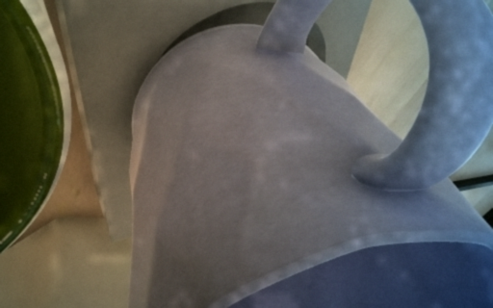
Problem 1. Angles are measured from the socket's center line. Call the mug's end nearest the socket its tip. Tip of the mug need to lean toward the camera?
Yes
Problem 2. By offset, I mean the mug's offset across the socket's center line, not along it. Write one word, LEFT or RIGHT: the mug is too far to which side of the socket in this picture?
LEFT
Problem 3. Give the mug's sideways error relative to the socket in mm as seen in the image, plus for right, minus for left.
-6 mm
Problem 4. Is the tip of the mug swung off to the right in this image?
Yes.
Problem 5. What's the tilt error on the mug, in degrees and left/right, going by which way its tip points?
4° right
